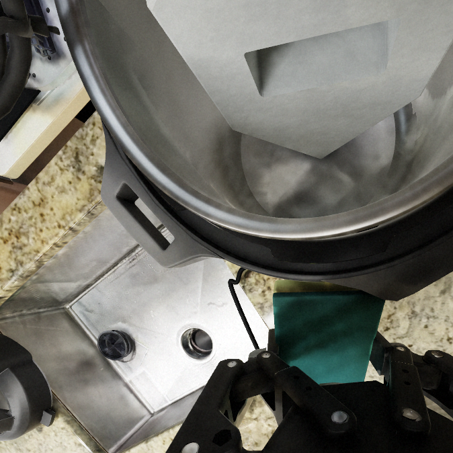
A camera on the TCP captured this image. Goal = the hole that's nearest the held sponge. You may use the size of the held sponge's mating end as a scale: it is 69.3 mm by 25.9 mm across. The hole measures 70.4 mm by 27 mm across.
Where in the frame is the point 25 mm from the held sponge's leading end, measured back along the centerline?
[324, 317]

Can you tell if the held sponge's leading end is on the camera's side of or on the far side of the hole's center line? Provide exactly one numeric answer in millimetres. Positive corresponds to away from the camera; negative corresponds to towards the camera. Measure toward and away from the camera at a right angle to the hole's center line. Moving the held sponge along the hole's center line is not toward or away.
0.4

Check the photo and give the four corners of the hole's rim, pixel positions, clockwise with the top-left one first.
[243, 53], [403, 15], [384, 73], [260, 98]

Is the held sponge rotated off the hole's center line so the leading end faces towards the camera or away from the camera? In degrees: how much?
19° towards

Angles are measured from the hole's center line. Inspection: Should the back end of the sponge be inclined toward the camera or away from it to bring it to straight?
The back end should be inclined 19° toward the camera.

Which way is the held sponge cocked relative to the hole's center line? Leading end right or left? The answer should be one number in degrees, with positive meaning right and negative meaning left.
6

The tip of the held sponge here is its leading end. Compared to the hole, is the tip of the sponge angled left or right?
Right.

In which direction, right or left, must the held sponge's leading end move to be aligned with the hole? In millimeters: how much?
0.1 mm left

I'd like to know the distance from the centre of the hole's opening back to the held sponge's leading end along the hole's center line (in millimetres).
112.6

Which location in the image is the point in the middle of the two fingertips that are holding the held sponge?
[317, 333]

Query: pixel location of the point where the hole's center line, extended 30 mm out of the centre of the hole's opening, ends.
[321, 133]

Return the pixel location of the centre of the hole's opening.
[319, 64]

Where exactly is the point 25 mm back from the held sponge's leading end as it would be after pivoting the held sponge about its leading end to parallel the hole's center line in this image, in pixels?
[328, 322]

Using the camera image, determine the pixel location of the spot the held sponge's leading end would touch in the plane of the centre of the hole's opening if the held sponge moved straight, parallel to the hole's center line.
[319, 64]

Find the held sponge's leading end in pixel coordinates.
[326, 285]

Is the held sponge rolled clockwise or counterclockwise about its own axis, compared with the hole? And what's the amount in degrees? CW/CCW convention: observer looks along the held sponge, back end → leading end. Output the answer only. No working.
10° clockwise
